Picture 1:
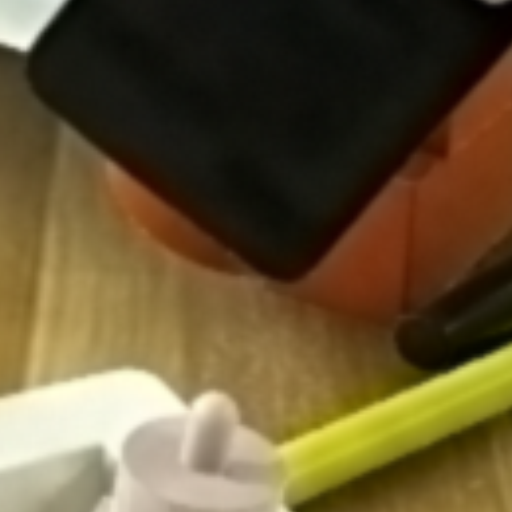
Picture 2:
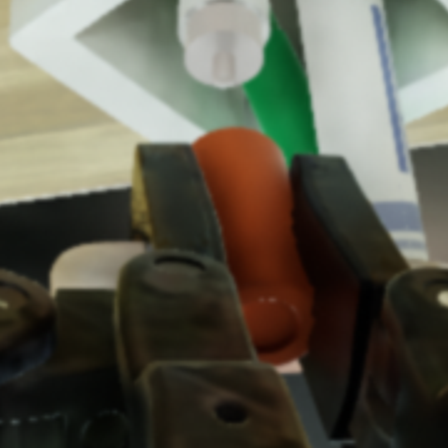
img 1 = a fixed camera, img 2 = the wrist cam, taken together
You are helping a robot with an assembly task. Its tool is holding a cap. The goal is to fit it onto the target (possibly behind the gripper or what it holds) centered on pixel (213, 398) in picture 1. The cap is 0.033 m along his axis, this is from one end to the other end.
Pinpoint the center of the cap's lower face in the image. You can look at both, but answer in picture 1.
[217, 201]

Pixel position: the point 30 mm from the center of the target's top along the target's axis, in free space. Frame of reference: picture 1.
[230, 5]

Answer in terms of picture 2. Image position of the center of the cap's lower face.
[230, 172]

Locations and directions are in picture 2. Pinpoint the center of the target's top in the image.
[224, 84]

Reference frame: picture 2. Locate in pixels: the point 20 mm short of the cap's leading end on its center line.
[249, 260]

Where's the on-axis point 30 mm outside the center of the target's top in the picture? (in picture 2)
[233, 257]

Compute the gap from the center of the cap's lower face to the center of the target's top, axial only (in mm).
15.8

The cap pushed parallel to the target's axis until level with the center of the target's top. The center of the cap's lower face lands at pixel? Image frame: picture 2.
[226, 85]

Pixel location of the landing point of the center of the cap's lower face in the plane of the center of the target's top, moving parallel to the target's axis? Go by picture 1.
[209, 399]

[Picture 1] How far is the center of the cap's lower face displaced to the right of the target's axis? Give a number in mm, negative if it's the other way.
-0.3

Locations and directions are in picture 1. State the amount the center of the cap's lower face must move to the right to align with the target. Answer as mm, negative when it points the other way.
0.3

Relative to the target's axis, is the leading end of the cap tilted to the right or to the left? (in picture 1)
left

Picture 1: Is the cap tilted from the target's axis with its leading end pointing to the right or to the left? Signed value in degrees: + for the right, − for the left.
-20.0

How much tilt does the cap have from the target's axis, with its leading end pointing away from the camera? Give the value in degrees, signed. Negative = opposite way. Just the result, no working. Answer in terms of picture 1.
8.6

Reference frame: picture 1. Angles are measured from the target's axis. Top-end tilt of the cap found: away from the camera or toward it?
The top end is tilted 8.6° toward the camera.

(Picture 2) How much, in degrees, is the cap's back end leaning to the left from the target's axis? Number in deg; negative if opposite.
-5.4

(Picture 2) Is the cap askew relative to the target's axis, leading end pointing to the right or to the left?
left
